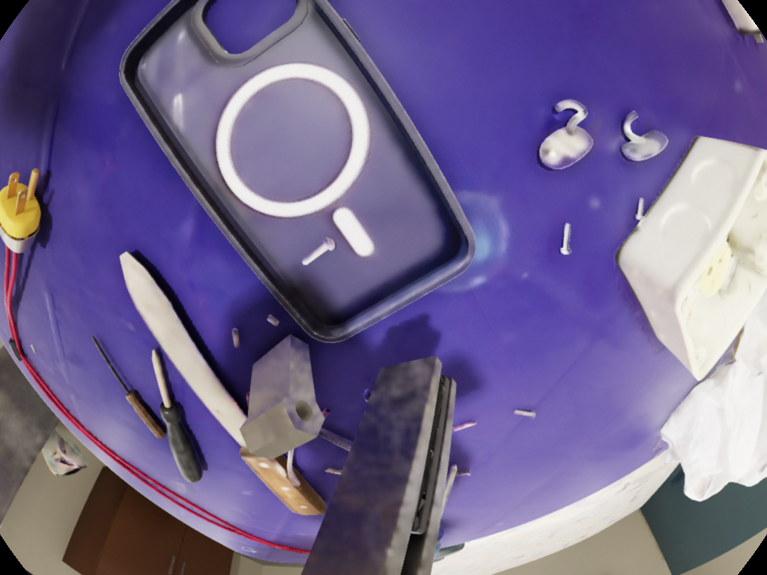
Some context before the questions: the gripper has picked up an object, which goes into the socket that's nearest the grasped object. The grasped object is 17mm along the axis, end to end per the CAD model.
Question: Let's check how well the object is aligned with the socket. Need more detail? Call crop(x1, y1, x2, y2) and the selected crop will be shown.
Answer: crop(250, 370, 390, 510)
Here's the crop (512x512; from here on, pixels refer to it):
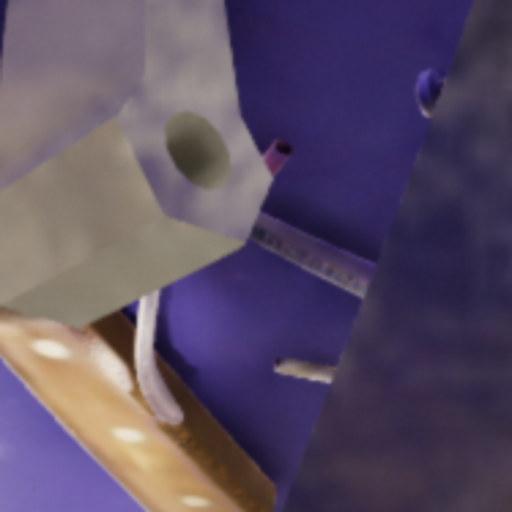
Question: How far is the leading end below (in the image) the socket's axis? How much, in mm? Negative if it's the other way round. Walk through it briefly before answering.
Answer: Leading end at (426, 99), socket at (198, 150)
Gap along the axis ≈ 25.8 mm
Pushed straight in, it lands at (238, 207)
Its miss has a component of 69.4 px down in the image
Scale that way ≈ 9.66 px/mm
Offset = 69.4 / 9.66 = 7.2 mm
Answer: 7.2
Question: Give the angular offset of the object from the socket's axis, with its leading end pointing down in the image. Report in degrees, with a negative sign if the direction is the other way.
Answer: -10
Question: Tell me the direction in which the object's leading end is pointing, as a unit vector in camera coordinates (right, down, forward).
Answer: [-0.84, 0.44, 0.31]
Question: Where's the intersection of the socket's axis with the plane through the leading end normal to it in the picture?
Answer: (381, 36)
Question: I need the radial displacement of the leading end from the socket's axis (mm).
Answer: 7.2 mm
